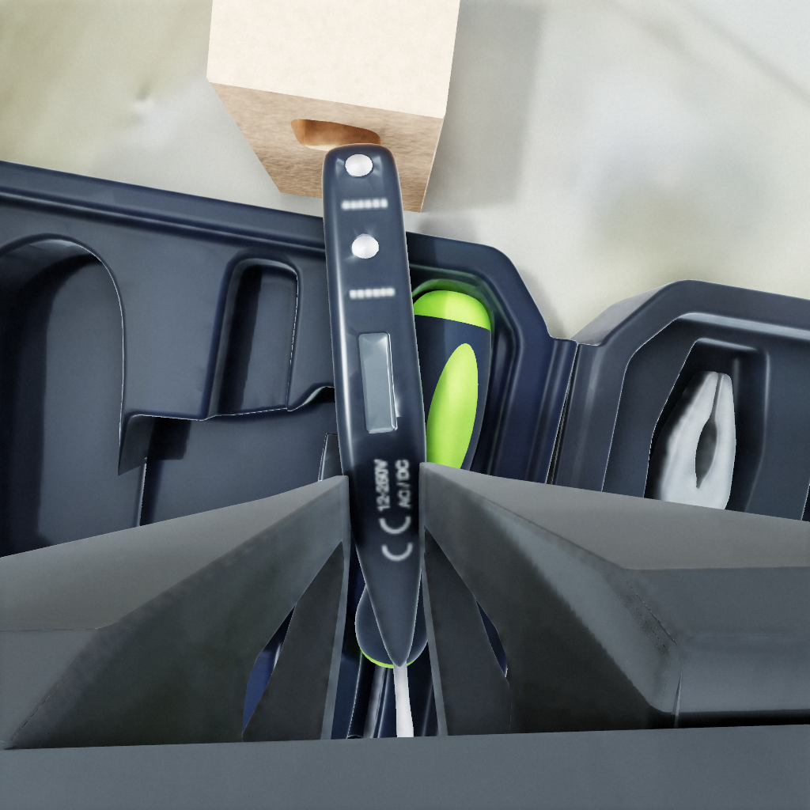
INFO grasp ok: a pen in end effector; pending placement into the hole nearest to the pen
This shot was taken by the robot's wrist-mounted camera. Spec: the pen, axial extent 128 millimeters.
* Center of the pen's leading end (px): [358, 149]
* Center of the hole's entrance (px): [337, 138]
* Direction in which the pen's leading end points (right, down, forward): [-0.08, -0.99, -0.10]
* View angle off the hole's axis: 68°
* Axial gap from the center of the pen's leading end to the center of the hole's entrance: 3 mm
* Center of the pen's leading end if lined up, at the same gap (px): [335, 154]
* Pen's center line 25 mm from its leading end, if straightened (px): [343, 279]
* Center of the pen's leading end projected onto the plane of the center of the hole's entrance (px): [360, 132]
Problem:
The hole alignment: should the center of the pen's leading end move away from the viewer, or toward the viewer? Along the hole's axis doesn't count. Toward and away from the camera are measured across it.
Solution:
Away
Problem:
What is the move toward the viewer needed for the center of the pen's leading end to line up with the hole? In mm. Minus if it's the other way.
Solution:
-5
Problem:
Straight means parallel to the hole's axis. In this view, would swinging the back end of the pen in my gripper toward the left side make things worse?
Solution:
No
